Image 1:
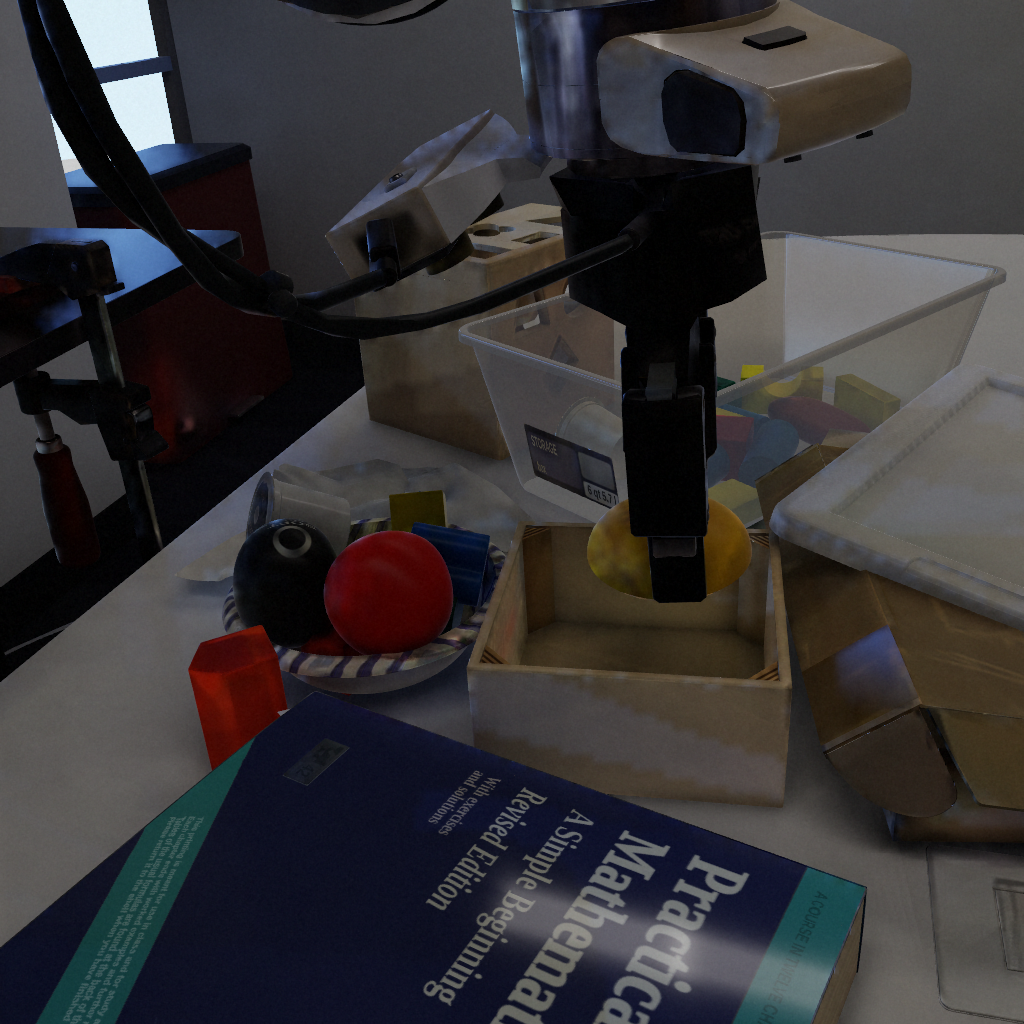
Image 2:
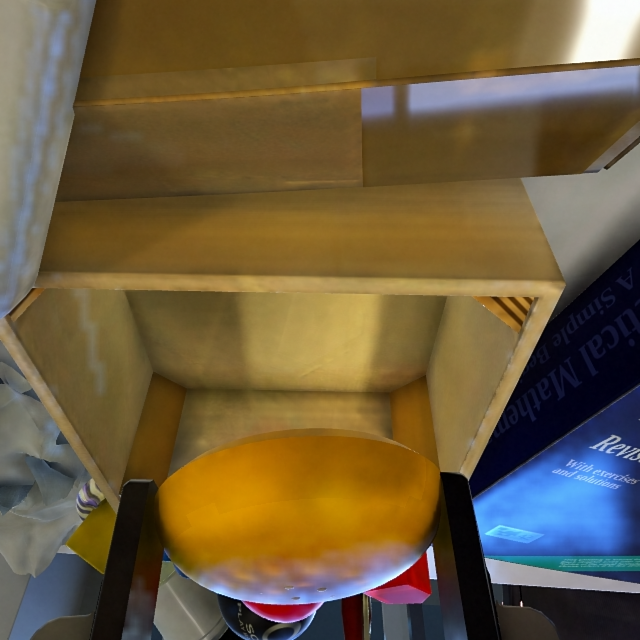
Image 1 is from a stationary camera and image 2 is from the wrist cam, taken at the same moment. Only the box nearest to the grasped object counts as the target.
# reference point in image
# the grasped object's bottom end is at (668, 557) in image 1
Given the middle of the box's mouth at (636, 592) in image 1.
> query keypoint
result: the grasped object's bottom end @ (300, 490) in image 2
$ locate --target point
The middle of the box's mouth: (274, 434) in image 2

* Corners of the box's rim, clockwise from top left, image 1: (525, 525), (769, 532), (779, 680), (477, 664)
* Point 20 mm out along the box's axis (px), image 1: (636, 554)
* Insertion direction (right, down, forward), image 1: [0.06, 0.89, 0.46]
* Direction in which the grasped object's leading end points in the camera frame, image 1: [0.10, 0.84, 0.53]
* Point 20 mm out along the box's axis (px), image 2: (269, 498)
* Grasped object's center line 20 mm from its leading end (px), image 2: (305, 574)
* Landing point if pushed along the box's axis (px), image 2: (304, 408)
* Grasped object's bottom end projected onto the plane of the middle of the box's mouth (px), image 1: (668, 605)
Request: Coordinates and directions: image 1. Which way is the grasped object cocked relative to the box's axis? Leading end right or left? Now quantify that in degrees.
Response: Right, 2°
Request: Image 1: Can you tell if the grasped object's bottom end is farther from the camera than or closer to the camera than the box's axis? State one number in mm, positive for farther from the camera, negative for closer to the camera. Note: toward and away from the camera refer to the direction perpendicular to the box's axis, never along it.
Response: -10.1
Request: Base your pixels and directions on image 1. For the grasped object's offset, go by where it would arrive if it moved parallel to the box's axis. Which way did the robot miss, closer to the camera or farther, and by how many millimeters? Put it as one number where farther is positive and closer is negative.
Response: -10.1 mm
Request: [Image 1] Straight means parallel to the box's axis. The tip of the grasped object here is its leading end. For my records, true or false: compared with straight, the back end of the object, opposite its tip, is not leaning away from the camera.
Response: True
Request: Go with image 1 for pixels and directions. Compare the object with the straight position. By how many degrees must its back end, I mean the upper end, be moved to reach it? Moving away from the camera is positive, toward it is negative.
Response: +5°
